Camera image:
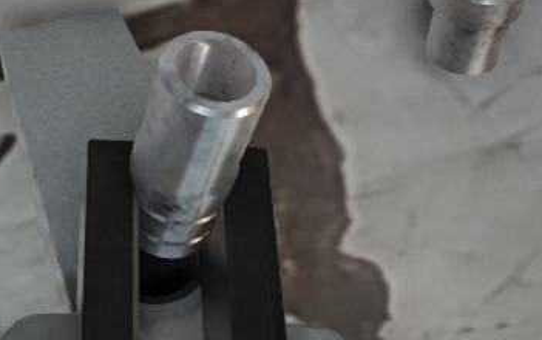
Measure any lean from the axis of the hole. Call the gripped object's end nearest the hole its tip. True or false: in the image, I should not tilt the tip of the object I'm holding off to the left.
True
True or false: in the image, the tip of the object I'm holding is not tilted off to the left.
False
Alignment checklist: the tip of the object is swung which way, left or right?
left
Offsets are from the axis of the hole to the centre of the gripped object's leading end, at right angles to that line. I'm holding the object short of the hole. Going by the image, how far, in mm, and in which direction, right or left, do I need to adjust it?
2.1 mm, left
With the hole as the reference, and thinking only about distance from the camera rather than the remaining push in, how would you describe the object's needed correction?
Further from the camera
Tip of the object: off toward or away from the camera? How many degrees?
Away, 7°
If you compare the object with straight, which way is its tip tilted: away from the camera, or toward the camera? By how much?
Away from the camera, 7 degrees
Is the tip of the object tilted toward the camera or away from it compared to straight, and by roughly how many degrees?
Away from the camera, 7°
